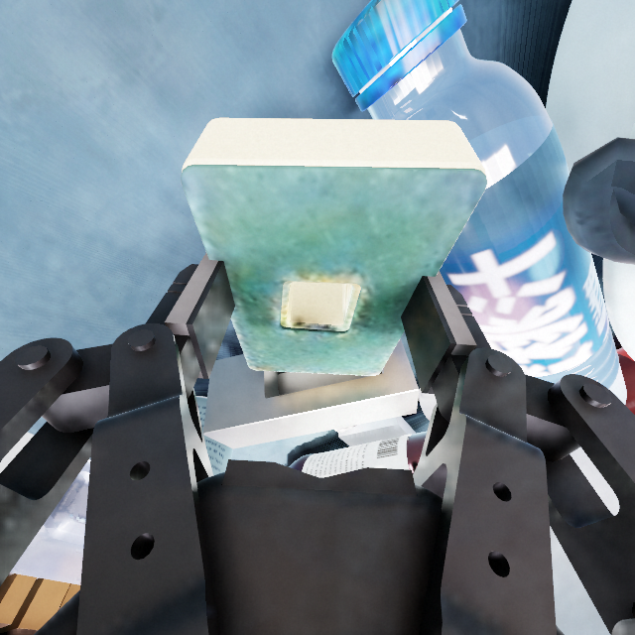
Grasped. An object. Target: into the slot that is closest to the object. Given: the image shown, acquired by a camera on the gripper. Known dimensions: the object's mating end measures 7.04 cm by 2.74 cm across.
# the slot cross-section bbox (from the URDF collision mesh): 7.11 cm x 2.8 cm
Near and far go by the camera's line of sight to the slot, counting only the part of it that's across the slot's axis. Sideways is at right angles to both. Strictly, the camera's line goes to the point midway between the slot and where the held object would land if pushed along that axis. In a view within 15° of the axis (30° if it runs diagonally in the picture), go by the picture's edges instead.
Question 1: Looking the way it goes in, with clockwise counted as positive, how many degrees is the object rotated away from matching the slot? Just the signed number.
+9
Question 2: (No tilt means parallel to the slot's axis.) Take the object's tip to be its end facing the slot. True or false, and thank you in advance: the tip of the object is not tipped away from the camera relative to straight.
False
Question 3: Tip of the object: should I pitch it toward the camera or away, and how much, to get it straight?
Toward, 7°
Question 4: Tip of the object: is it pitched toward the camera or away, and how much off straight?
Away, 7°
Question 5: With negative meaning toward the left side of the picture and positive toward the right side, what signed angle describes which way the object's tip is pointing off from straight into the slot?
-14°
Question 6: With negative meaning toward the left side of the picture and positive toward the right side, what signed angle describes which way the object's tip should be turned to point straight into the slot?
+14°
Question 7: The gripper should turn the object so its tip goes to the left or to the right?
So the tip goes to the right.
